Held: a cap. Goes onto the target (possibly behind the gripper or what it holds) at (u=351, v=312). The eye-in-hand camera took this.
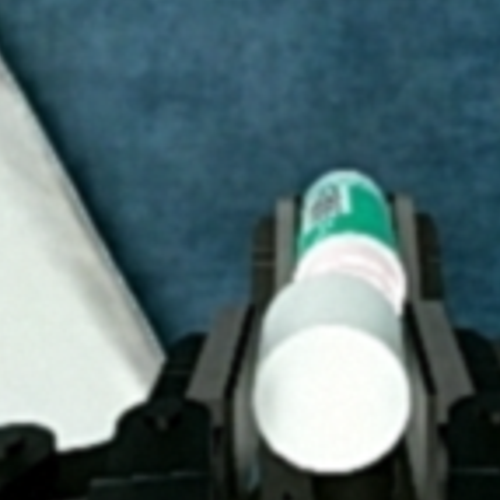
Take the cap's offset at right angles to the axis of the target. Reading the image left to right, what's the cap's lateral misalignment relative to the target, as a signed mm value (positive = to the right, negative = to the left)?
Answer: -4.1 mm
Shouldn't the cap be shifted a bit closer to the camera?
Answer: No
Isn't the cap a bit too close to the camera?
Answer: Yes
